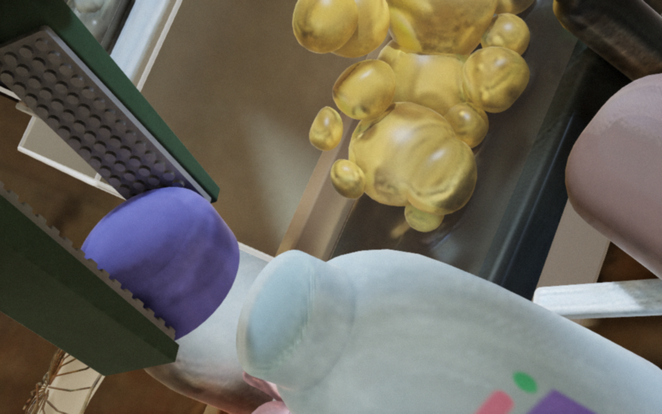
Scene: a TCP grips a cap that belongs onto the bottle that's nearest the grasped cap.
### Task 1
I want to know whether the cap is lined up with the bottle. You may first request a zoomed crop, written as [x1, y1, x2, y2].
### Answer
[50, 44, 420, 414]
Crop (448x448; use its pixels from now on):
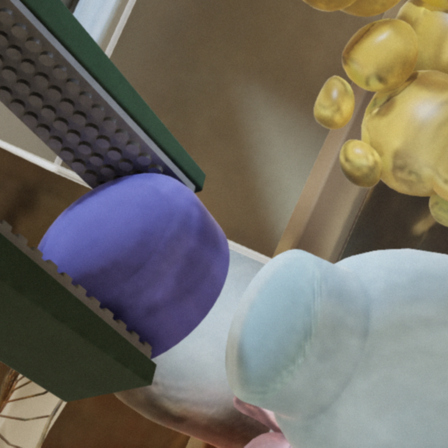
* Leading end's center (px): (145, 286)
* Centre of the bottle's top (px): (272, 324)
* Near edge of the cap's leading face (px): (202, 321)
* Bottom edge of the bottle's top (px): (241, 401)
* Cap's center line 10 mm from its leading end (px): (121, 259)
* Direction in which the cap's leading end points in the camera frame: [0.39, 0.62, 0.68]
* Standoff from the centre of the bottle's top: 32.6 mm
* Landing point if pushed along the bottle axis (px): (263, 332)
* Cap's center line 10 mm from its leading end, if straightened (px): (105, 270)

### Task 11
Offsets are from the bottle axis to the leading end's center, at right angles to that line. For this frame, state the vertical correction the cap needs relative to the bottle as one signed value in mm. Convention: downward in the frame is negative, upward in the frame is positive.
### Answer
+2.5 mm

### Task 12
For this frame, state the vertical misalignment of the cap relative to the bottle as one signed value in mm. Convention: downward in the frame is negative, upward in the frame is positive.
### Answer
-2.5 mm

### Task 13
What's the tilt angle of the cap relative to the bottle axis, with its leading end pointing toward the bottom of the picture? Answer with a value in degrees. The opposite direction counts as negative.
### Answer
20

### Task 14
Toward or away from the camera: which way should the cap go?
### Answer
Toward the camera

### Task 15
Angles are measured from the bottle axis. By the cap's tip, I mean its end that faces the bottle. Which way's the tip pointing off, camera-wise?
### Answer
Away from the camera.

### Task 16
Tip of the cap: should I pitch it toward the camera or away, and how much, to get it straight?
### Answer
Toward, 19°
